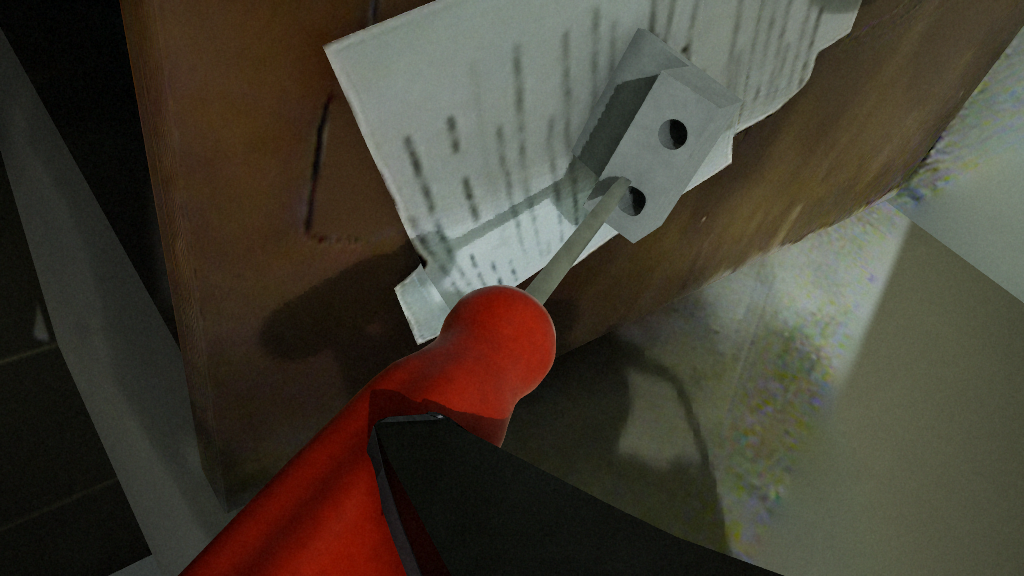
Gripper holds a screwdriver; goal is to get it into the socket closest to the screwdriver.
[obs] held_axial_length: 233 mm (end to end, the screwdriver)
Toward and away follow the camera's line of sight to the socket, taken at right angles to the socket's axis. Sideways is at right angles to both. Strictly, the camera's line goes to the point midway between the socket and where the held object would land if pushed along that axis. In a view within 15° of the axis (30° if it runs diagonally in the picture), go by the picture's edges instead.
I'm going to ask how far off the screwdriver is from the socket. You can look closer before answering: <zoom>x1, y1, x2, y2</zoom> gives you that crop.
<zoom>560, 100, 700, 240</zoom>
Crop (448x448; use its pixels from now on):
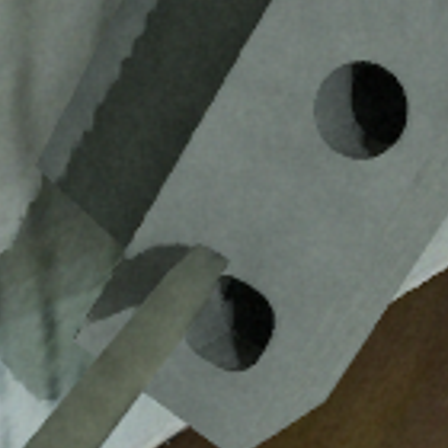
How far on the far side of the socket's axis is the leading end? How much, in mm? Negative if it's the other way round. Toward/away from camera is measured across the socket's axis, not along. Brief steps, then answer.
Leading end at (215, 254), socket at (228, 323)
Gap along the axis ≈ 4.4 mm
Pushed straight in, it lands at (229, 248)
Its miss has a component of 33.5 px nearer to the camera
Scale that way ≈ 7.96 px/mm
Offset = 33.5 / 7.96 = 4.2 mm
Answer: -4.2
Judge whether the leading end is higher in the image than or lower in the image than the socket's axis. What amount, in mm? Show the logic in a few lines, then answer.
Leading end at (215, 254), socket at (228, 323)
Gap along the axis ≈ 4.4 mm
Pushed straight in, it lands at (229, 248)
Its miss has a component of 67.6 px toward the top of the picture
Scale that way ≈ 8.54 px/mm
Offset = 67.6 / 8.54 = 7.9 mm
Answer: 7.9 mm higher
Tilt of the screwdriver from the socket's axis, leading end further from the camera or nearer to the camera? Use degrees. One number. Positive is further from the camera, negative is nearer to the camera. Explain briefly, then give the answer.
Leading end at (215, 254)
50 mm back along its center line: (103, 396)
If it were straight, that would be at (23, 340)
The difference has a component of 43.4 px nearer to the camera
At about 9.1 px/mm, that's 43.4 / 9.1 = 4.8 mm
Its back end leans asin(4.8 / 50) = 6° that way, so its leading end points further from the camera
Answer: +6
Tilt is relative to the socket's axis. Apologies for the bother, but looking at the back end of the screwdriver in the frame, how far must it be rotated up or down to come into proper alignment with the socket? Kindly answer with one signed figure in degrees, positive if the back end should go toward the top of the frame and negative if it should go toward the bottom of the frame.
+10°
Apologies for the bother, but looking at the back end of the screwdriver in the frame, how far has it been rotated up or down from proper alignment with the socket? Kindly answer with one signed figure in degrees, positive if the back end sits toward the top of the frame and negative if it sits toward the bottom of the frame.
-10°
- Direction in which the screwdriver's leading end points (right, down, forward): [0.35, -0.40, 0.85]
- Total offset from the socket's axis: 9.0 mm
